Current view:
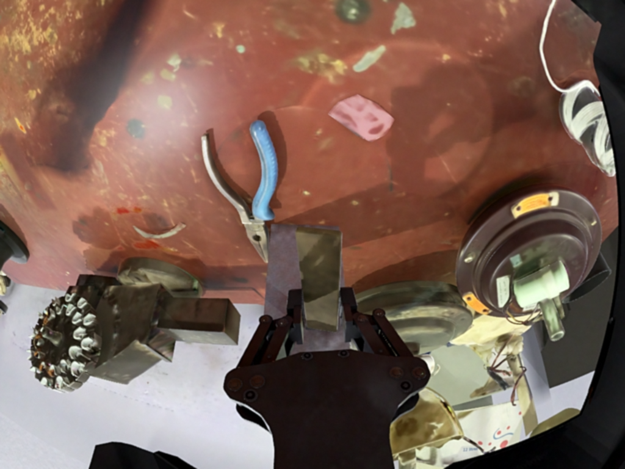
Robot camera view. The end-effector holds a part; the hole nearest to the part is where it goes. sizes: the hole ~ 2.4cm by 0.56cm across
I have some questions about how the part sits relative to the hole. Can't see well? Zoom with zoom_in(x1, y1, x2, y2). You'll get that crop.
zoom_in(260, 250, 370, 360)
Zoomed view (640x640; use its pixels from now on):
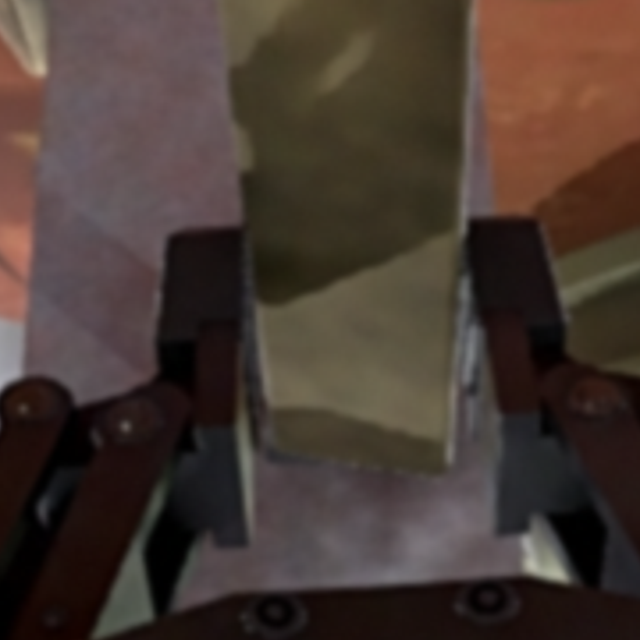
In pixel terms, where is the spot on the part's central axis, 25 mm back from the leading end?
(358, 351)
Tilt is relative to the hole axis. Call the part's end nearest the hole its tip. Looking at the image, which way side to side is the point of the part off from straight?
Right
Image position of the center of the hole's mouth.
(353, 444)
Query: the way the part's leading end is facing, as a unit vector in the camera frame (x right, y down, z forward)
[0.04, 0.75, 0.66]
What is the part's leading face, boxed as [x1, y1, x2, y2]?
[274, 427, 450, 479]
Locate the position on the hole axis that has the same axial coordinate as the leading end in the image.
(359, 423)
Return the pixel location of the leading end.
(361, 453)
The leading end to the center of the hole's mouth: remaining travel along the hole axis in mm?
8.6 mm
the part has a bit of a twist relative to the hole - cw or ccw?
cw
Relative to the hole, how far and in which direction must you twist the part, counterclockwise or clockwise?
Twist it 14° counterclockwise.
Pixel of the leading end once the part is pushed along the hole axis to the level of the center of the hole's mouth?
(355, 474)
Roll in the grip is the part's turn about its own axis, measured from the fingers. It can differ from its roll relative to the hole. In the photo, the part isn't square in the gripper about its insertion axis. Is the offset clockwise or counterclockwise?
Clockwise
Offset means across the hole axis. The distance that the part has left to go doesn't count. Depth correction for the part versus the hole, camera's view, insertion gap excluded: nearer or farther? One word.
farther
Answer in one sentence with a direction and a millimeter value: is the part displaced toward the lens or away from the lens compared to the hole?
It is displaced 4.0 mm toward the lens.
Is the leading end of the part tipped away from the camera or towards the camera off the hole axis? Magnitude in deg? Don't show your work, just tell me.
8 degrees towards
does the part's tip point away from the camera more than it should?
no
